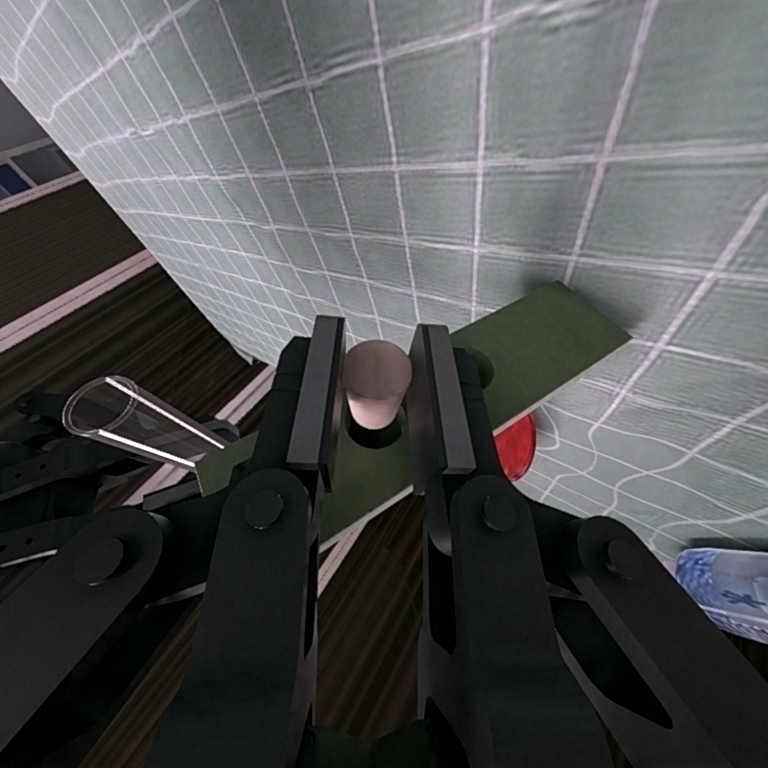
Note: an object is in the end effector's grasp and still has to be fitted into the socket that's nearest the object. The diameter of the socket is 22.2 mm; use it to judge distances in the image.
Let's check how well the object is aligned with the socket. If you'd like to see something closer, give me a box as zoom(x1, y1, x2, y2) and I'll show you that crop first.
zoom(300, 350, 430, 480)
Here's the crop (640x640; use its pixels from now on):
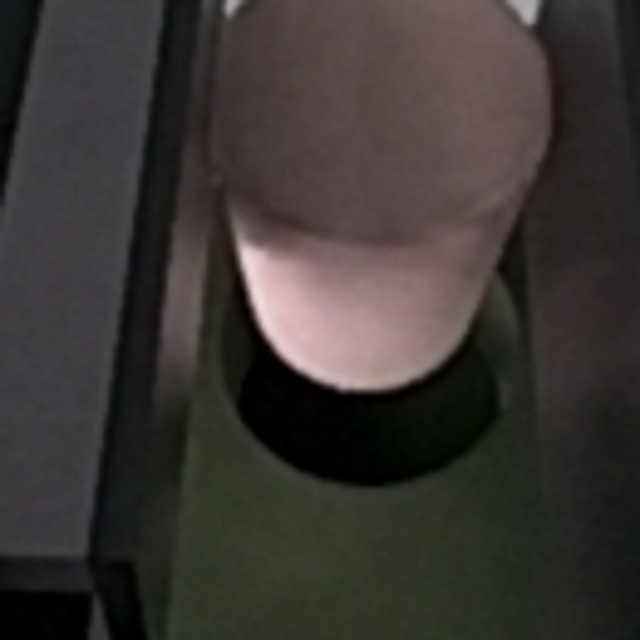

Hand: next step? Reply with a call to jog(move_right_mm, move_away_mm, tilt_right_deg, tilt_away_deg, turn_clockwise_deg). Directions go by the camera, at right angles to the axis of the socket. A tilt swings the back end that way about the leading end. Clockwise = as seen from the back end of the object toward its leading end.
jog(0.3, -1.8, -2, 0, 0)

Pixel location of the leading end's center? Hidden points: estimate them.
(365, 287)

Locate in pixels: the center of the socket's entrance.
(369, 339)

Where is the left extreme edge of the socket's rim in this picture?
(219, 340)

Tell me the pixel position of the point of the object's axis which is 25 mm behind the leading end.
(377, 100)

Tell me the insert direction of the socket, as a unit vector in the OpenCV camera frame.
[-0.03, 0.49, 0.87]

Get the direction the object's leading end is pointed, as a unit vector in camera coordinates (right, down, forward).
[-0.06, 0.49, 0.87]

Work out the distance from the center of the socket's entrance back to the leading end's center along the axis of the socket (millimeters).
5 mm

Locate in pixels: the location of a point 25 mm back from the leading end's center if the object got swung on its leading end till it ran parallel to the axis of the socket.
(363, 102)

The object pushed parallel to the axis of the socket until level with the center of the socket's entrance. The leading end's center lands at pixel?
(365, 316)
